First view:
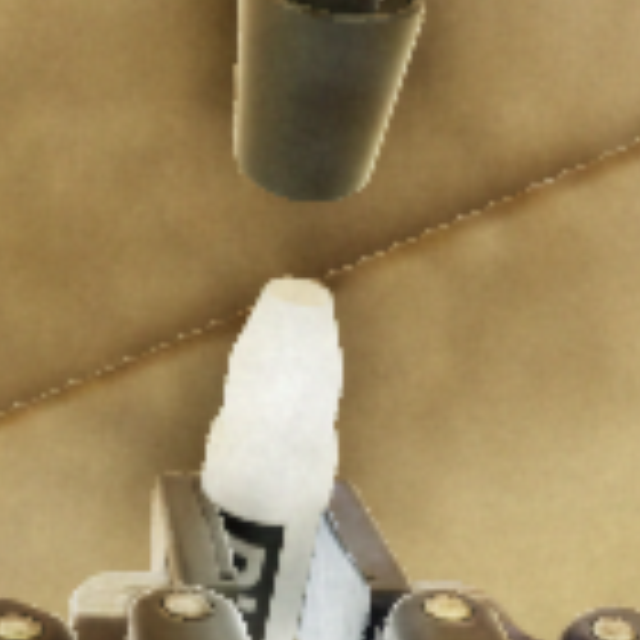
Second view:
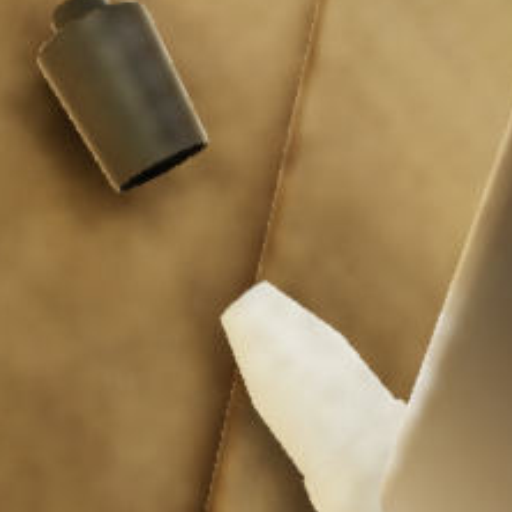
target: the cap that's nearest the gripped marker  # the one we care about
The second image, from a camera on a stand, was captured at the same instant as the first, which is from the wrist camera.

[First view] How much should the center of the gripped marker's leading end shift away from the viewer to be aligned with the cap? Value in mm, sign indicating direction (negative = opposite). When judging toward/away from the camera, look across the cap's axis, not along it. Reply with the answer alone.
-2.3
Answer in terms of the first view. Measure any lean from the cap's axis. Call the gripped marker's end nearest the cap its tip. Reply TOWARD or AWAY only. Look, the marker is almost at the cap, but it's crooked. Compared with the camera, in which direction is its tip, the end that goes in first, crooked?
AWAY
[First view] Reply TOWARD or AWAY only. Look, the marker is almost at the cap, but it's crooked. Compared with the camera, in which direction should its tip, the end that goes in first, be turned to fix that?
TOWARD
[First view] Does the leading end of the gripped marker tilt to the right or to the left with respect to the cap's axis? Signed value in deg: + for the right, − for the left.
-3
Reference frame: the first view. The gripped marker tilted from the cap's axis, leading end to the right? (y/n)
No
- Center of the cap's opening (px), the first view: (302,161)
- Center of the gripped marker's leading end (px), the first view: (298,291)
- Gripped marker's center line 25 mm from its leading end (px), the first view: (270,464)
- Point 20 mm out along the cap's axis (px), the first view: (275,299)
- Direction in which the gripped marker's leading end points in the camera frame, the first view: [0.05, -0.90, -0.44]
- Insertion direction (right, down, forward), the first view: [0.03, -0.75, -0.66]
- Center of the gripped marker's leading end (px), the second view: (243,300)
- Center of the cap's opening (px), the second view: (162,165)
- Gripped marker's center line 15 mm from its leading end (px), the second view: (327,408)
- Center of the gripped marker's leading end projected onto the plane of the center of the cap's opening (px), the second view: (169,164)
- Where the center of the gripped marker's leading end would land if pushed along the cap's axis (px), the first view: (326,154)
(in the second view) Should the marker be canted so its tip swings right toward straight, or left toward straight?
Right
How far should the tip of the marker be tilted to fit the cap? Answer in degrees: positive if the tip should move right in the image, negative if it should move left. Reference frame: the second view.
+10°
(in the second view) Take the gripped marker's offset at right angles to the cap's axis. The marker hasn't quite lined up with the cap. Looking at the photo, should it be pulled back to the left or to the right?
It should be pulled back to the left.
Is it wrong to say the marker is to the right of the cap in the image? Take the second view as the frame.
No
